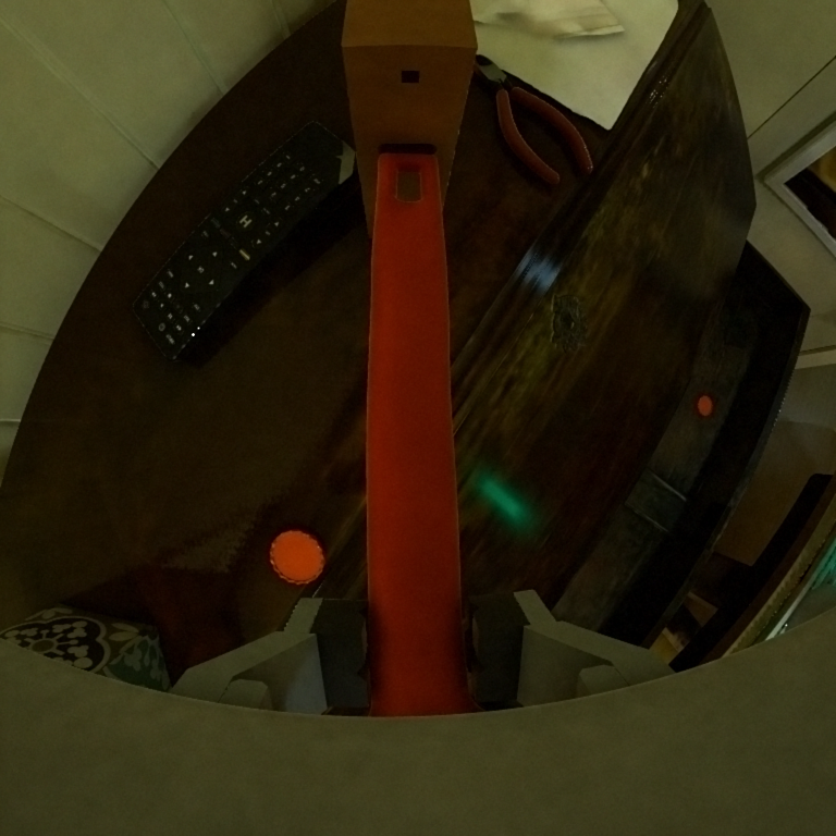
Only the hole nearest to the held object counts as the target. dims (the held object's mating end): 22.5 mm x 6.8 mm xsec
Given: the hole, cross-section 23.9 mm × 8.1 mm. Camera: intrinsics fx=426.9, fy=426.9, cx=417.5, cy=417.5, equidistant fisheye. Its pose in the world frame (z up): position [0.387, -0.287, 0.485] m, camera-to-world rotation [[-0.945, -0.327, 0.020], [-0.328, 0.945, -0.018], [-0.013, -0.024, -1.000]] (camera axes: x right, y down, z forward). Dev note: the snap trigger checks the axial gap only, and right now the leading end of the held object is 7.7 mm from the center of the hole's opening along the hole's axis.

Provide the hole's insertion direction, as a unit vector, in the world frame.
[0.35, -0.94, 0.00]

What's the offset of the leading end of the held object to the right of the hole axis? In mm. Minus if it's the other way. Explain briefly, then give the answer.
Leading end at (407, 157), hole at (407, 149)
Gap along the axis ≈ 7.7 mm
Pushed straight in, it lands at (407, 142)
Its miss has a component of 0.6 px right
Scale that way ≈ 2.55 px/mm
Offset = 0.6 / 2.55 = 0.2 mm
Answer: 0.2

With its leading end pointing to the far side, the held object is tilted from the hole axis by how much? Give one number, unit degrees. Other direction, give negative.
22

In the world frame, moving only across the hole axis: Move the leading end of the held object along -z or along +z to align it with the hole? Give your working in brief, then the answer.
Move right ≈ -0.2 mm, along [-0.94, -0.35, -0.02]
Move to the far side ≈ 4.4 mm, along [0.02, 0.01, -1.00]
z: -0.2 × -0.02 + 4.4 × -1.0 = -4.4 mm
Answer: -z

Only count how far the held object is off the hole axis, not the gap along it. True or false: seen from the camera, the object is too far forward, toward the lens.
True

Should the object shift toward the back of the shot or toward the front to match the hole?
Toward the back

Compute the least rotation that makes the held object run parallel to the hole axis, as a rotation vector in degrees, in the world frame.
[-21, -8, -1]

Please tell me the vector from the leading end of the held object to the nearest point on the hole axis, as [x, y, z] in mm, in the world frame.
[0.3, 0.1, -4.4]

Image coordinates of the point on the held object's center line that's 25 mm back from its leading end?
(408, 194)

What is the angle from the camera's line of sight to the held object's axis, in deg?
32

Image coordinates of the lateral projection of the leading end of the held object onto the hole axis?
(407, 164)

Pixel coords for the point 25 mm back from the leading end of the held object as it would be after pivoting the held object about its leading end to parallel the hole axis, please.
(409, 211)

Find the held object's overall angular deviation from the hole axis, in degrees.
22
